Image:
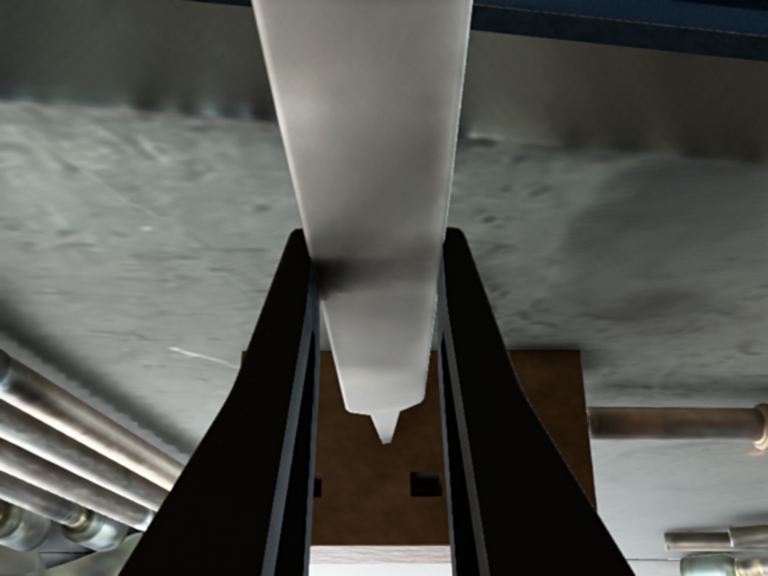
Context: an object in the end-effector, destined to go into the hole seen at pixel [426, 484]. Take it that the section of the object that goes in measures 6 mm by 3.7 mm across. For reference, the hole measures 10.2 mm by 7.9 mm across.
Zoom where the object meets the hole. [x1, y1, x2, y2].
[250, 330, 460, 540]
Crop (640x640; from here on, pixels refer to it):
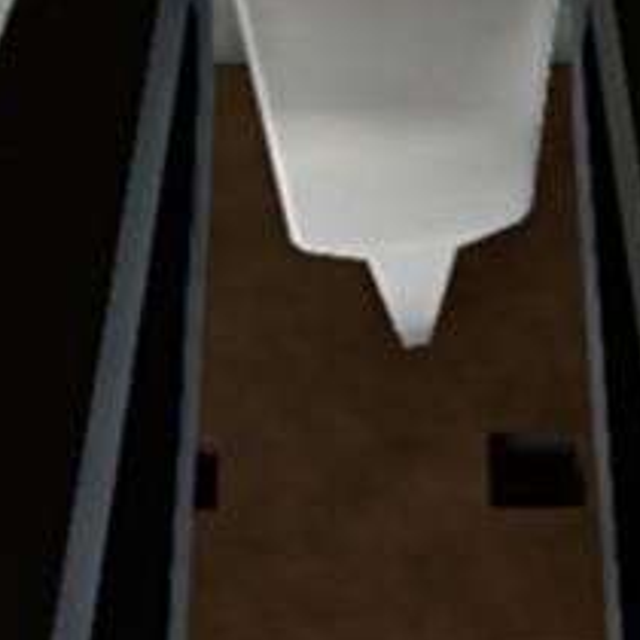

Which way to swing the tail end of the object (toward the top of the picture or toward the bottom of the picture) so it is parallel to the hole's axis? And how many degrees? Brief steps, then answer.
Leading end at x=415, y=335
50 mm back along its center line: x=408, y=229
If it were straight, that would be at x=416, y=180
The difference has a component of 47.5 px toward the bottom of the picture
At about 10.77 px/mm, that's 47.5 / 10.77 = 4.4 mm
Its tail end leans asin(4.4 / 50) = 5° that way, so its leading end points toward the top of the picture
=> Up, 5 degrees

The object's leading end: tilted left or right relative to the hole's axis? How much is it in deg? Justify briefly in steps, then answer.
Leading end at x=415, y=335
50 mm back along its center line: x=408, y=229
If it were straight, that would be at x=416, y=180
The difference has a component of 8.3 px left
At about 11.27 px/mm, that's 8.3 / 11.27 = 0.7 mm
Its tail end leans asin(0.7 / 50) = 1° that way, so its leading end points right
=> Right, 1 degree

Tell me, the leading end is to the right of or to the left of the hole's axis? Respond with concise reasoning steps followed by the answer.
Leading end at x=415, y=335, hole at x=536, y=470
Gap along the axis ≈ 8.6 mm
Pushed straight in, it lands at x=414, y=356
Its miss has a component of 120.6 px left
Scale that way ≈ 9.27 px/mm
Offset = 120.6 / 9.27 = 13.0 mm
=> Left

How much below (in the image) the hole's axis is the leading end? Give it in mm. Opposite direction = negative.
-12.3

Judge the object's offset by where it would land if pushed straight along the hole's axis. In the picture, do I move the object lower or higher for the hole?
Move it lower in the picture.
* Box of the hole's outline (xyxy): [488, 433, 585, 507]
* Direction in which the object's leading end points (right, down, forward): [0.01, 0.35, 0.94]
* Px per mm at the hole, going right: 9.4
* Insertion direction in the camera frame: [0.00, 0.43, 0.90]
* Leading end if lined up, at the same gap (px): x=540, y=451
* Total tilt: 5 degrees
